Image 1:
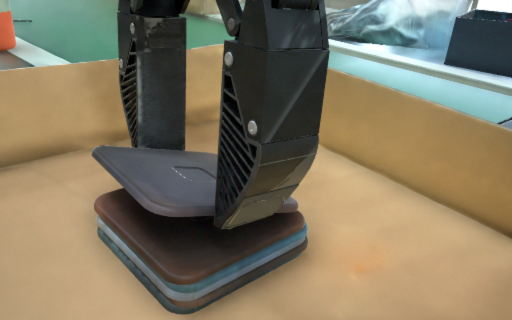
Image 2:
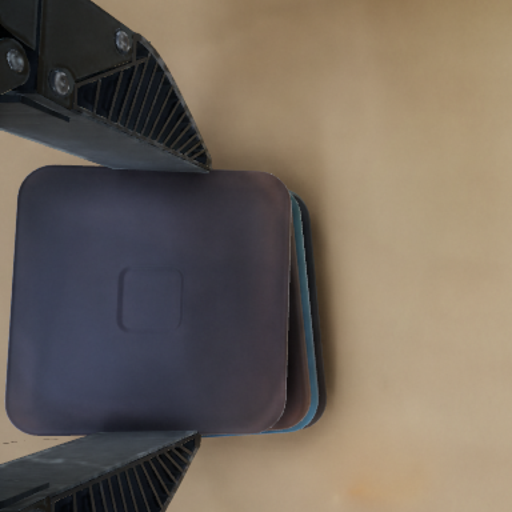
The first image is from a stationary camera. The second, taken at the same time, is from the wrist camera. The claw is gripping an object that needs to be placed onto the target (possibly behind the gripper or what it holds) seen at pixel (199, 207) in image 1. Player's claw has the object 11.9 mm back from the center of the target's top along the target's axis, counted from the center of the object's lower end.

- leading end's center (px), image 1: [194, 180]
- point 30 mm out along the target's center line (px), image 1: [201, 147]
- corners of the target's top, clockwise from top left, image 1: [86, 196], [214, 158], [313, 217], [176, 283]
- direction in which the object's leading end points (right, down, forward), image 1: [-0.24, 0.94, 0.23]
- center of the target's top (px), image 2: [179, 312]
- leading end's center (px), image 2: [154, 299]
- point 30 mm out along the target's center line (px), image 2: [115, 321]
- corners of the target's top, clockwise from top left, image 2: [57, 205], [284, 173], [310, 428], [78, 445]
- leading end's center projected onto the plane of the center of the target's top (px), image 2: [177, 297]
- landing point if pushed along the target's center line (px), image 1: [193, 202]
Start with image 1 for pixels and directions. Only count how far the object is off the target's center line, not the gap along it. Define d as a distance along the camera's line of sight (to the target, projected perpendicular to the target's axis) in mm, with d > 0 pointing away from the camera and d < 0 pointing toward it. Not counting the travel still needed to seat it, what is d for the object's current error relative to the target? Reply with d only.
4
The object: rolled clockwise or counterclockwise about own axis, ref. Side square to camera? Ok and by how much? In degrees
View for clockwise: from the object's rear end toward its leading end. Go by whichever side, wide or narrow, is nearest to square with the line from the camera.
counterclockwise, 34°
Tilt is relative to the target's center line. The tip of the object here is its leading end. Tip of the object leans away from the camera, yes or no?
No
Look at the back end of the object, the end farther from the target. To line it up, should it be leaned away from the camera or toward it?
Toward it
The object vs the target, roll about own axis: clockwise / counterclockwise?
clockwise
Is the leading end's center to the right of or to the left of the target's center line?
left
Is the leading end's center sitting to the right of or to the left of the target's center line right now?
left
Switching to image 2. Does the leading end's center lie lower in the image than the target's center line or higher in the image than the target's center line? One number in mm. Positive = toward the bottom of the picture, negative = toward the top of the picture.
-5
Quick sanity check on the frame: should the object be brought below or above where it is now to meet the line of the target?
Below
